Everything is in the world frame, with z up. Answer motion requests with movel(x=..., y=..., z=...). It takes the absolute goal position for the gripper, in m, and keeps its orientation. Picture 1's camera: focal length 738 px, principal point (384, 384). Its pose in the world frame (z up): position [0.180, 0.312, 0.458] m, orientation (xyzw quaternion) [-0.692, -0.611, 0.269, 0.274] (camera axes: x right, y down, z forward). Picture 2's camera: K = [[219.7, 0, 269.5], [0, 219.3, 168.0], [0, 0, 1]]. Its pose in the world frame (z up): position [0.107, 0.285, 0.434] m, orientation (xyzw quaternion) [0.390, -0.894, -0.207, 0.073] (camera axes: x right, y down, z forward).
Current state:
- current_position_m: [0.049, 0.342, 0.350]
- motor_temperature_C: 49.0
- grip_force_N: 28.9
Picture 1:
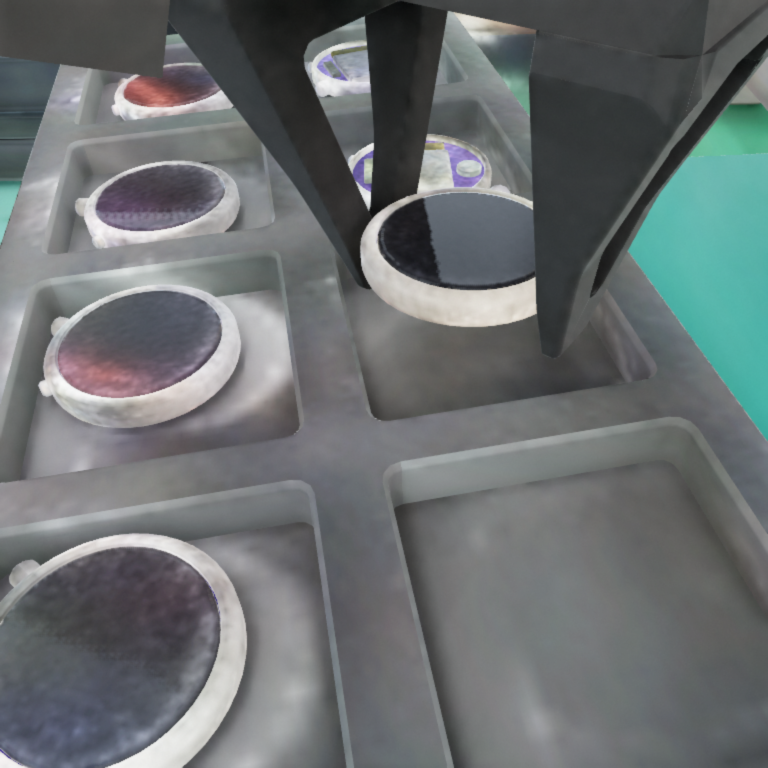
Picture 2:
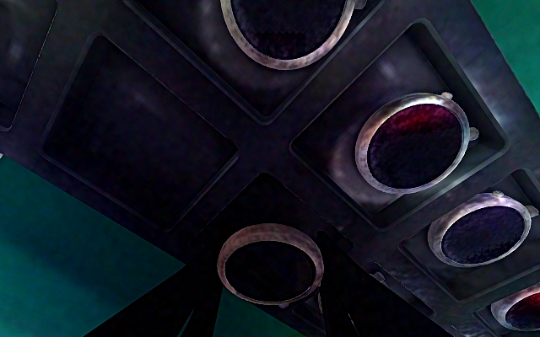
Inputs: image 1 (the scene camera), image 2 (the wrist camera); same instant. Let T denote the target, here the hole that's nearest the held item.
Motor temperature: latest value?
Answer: 49.0 C
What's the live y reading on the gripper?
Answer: 0.342 m
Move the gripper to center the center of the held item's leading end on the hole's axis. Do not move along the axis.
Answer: movel(x=0.045, y=0.346, z=0.350)
